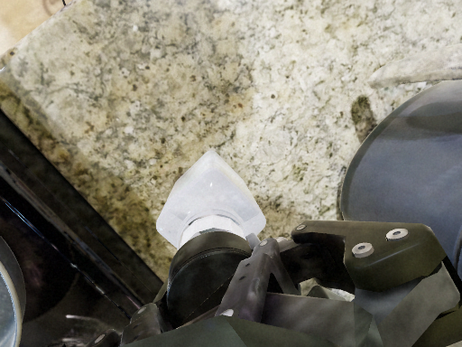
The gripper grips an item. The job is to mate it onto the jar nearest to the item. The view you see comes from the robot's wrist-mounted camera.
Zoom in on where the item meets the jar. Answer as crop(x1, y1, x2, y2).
crop(150, 190, 280, 320)
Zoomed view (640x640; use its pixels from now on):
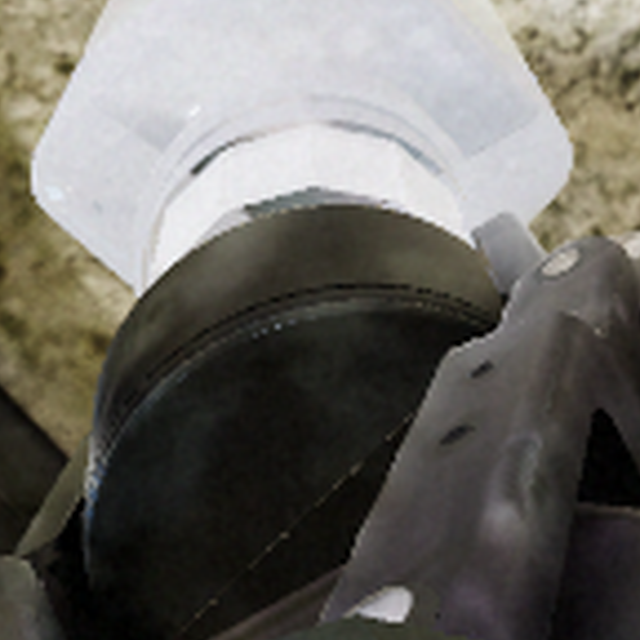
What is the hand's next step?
Swing the item's tail end 5° left and 3° towards the camera, pivoting on its leading end. Then push it straight on.
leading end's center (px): [320, 395]
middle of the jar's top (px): [315, 338]
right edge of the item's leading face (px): [530, 364]
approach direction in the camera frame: [-0.10, -0.24, 0.97]
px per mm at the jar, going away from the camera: 6.7
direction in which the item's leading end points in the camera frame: [-0.19, -0.28, 0.94]
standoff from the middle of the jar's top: 12 mm
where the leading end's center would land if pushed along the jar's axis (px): [317, 335]
